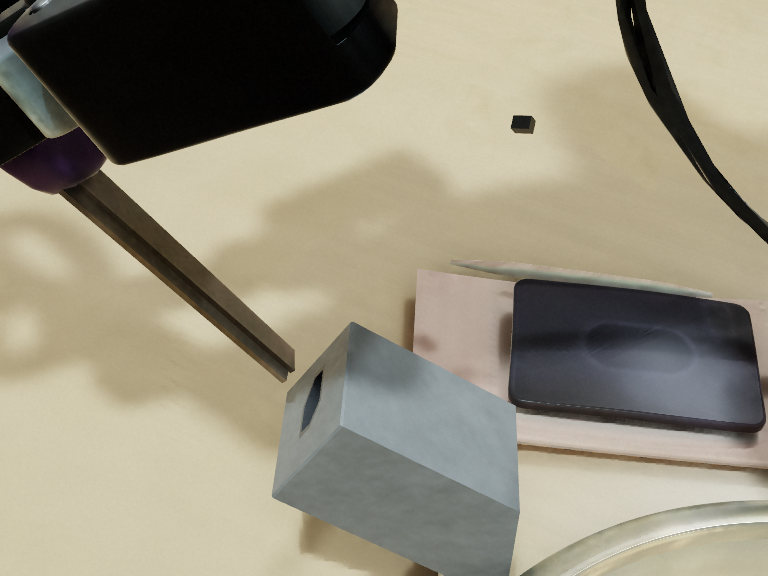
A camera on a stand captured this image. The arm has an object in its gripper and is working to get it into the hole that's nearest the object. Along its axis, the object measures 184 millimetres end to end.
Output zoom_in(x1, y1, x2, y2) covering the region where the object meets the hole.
zoom_in(110, 240, 340, 470)
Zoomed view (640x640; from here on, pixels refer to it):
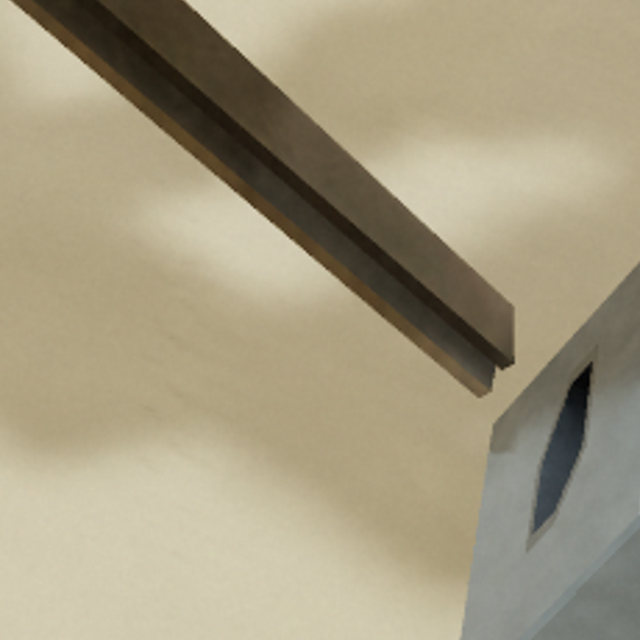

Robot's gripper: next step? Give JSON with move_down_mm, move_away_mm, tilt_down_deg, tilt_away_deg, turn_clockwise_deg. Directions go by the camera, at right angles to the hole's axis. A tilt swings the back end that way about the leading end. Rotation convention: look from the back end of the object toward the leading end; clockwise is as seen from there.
{"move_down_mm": 4.4, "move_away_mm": -5.0, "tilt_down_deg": 13, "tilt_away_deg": 11, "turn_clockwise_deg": 0}
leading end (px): (504, 358)
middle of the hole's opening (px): (562, 446)
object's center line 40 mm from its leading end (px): (162, 59)
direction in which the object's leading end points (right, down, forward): [0.63, 0.62, 0.47]
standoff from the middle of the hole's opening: 0.6 cm
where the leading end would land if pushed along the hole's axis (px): (569, 390)
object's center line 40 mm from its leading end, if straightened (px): (75, 147)
